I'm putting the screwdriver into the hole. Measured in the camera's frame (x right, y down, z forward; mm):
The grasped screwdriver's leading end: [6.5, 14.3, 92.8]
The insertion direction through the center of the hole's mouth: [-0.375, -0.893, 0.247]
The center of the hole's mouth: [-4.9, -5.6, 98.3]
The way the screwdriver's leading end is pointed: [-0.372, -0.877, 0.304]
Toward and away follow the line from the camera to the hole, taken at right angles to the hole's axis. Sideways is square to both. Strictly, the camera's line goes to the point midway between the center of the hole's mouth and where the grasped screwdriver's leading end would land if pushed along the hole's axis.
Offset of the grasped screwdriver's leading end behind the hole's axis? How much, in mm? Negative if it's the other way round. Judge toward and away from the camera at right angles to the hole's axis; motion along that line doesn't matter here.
0.4
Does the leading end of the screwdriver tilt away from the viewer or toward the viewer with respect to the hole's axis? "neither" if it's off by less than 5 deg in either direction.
neither
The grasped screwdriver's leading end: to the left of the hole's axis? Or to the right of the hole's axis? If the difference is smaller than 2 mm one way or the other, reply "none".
right
